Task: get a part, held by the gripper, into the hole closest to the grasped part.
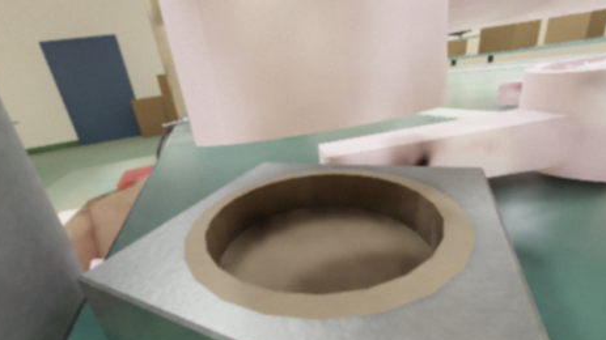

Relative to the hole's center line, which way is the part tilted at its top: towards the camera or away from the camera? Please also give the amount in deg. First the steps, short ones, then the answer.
If it were straight, the part would be seen about 81° from end-on
It's seen about 87° from end-on
Its top leans 87 - 81 = 6° away from the camera, so its leading end points towards the camera
Answer: 6° away
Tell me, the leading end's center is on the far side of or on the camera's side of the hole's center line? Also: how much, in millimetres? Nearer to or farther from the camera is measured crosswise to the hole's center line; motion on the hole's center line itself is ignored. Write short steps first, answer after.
Leading end at (311, 122), hole at (315, 212)
Gap along the axis ≈ 26.2 mm
Pushed straight in, it lands at (319, 212)
Its miss has a component of 0.4 px away from the camera
Scale that way ≈ 1.58 px/mm
Offset = 0.4 / 1.58 = 0.3 mm
Answer: 0.3 mm to the far side
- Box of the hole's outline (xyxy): [204, 174, 444, 294]
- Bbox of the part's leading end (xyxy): [196, 102, 447, 146]
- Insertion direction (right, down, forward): [0.14, 0.92, 0.37]
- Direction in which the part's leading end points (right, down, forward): [0.17, 0.95, 0.26]
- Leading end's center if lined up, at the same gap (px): (307, 123)
